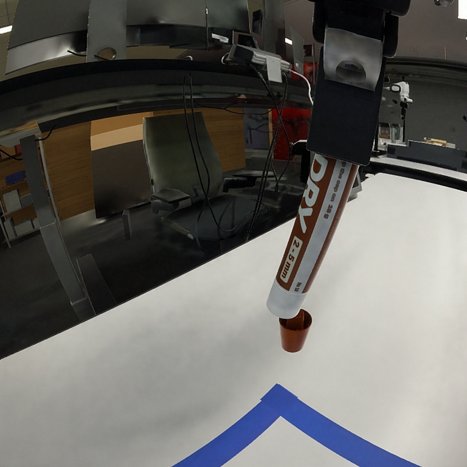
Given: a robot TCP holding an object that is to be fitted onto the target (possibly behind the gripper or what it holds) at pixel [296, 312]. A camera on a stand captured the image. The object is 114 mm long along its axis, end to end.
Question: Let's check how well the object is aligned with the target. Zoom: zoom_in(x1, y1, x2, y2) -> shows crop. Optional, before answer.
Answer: zoom_in(230, 250, 350, 370)
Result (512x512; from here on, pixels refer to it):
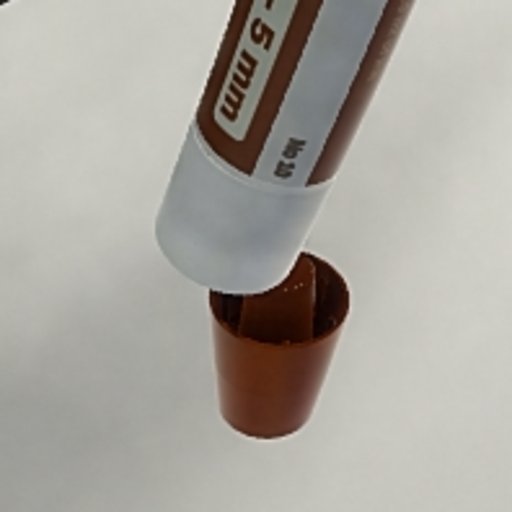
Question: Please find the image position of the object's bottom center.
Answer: (223, 241)
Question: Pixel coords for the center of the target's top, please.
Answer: (282, 267)
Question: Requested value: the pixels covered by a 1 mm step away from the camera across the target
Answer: 5.3
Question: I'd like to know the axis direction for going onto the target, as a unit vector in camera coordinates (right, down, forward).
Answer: [0.08, 0.91, 0.41]
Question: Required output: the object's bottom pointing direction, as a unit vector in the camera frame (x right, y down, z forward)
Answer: [-0.19, 0.87, 0.47]
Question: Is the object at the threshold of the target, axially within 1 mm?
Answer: no
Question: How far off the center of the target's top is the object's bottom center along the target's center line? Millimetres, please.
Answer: 9.2 mm
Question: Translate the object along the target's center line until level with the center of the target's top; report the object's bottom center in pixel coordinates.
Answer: (220, 294)
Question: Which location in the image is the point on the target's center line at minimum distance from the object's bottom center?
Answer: (288, 215)
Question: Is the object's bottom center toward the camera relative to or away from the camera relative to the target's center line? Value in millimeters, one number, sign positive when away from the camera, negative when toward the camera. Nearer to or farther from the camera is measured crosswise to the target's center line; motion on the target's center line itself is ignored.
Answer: -5.5
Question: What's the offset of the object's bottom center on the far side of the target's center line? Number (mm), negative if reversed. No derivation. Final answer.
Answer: -5.5
